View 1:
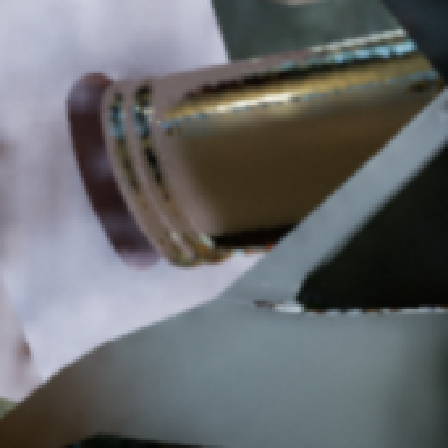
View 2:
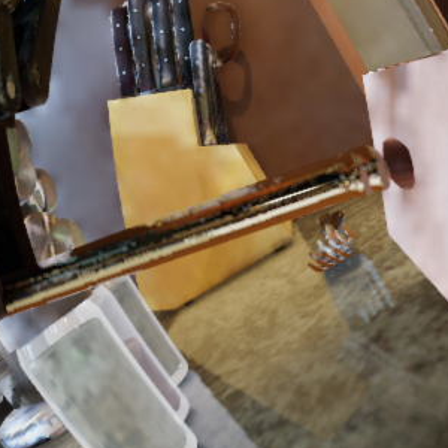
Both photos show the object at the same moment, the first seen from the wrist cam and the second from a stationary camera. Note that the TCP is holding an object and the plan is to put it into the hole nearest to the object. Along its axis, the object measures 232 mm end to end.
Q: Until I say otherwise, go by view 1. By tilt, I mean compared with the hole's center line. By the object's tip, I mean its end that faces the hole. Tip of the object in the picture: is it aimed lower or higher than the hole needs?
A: lower

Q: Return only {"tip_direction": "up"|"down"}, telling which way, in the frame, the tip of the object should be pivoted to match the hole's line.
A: {"tip_direction": "up"}

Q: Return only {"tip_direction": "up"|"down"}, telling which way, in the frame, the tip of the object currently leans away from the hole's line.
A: {"tip_direction": "down"}

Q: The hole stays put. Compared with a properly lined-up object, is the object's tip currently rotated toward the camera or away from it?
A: The tip is rotated 3° toward the camera.
